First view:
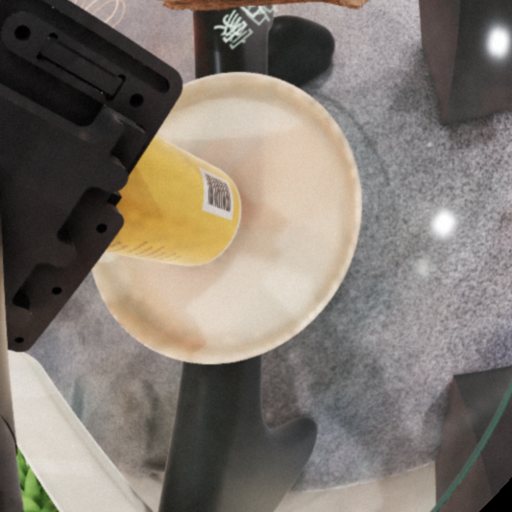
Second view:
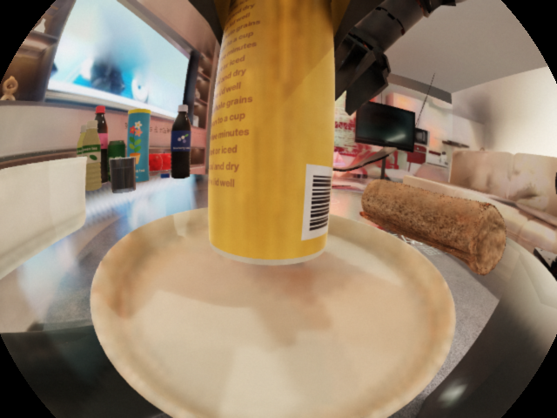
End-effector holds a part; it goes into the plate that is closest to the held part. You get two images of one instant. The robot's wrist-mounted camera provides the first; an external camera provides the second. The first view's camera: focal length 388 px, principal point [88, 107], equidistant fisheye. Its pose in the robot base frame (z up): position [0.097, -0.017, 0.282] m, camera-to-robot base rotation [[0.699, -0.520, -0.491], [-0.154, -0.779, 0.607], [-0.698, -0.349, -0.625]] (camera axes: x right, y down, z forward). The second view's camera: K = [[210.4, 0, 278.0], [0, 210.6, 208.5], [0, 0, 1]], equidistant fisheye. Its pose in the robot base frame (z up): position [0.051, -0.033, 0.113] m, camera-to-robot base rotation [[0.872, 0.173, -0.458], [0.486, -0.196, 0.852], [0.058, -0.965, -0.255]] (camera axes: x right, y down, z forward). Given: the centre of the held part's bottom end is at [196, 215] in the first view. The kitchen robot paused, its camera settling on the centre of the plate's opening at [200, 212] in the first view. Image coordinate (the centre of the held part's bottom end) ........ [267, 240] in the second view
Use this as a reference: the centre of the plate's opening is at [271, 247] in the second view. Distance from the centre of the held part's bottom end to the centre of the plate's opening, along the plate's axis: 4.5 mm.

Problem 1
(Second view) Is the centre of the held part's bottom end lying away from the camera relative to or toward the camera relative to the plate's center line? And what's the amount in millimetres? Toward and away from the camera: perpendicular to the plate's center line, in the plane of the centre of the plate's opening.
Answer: Toward, 0.8 mm

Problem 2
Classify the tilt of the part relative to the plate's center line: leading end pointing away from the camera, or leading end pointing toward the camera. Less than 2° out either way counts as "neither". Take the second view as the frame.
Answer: Toward

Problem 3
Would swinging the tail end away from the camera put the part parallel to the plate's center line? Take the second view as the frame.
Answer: No
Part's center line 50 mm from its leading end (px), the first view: [145, 198]
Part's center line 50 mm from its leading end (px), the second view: [271, 150]
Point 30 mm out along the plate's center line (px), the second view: [274, 196]
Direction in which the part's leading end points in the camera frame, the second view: [-0.05, 0.98, 0.17]
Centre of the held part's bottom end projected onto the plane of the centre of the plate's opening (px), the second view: [267, 248]
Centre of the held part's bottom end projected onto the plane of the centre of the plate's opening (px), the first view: [199, 216]

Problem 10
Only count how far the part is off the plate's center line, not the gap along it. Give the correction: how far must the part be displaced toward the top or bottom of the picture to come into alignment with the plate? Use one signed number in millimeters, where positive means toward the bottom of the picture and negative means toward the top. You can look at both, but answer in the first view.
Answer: -2.7 mm

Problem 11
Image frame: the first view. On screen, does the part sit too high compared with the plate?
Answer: No
